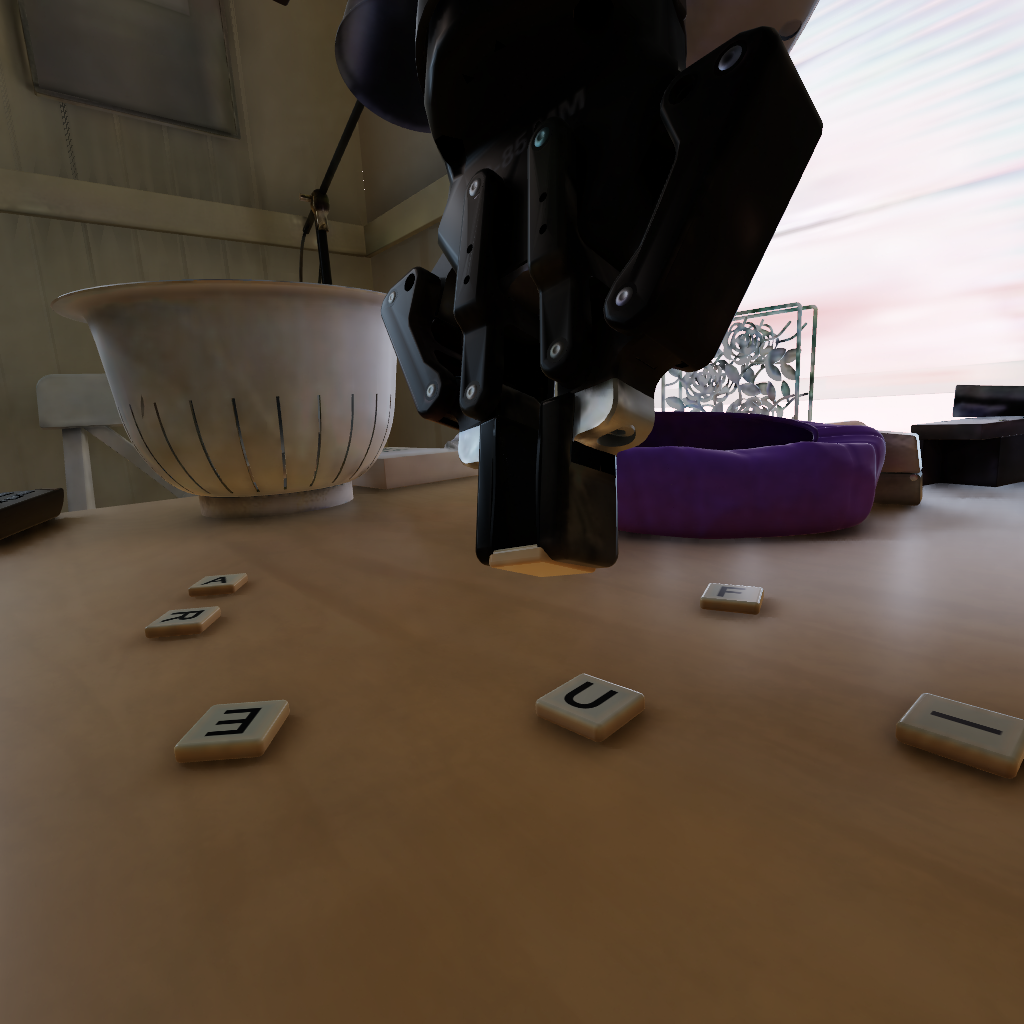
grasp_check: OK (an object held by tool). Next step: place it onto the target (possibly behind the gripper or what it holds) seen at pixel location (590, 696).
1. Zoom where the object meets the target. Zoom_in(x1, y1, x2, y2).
zoom_in(370, 410, 720, 760)
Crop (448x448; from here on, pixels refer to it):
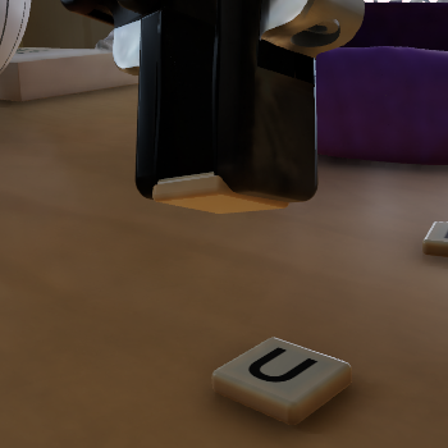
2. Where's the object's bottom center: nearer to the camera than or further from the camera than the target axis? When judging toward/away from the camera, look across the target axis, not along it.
Further
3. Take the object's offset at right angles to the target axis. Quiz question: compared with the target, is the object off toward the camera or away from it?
Away from it
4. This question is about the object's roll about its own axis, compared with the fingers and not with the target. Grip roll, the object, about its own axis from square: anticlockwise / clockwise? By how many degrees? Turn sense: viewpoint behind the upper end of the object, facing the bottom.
2° clockwise
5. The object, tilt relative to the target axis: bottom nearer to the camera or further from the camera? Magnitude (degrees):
25° nearer
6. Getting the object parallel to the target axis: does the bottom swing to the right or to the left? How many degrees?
4° right
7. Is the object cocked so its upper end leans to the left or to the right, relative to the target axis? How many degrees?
4° right
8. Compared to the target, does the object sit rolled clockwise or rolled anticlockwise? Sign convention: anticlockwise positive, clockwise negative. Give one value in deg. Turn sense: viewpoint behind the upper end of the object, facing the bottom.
-2
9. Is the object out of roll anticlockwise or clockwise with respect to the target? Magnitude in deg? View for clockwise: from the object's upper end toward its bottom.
2° clockwise
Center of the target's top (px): (281, 366)
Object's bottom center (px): (220, 205)
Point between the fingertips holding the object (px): (223, 196)
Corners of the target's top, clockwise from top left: (207, 371), (272, 333), (355, 362), (293, 407)
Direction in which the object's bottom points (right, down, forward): [-0.06, 0.97, -0.25]
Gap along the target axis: 2.84 cm
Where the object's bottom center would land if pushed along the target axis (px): (227, 347)
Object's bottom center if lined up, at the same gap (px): (276, 215)
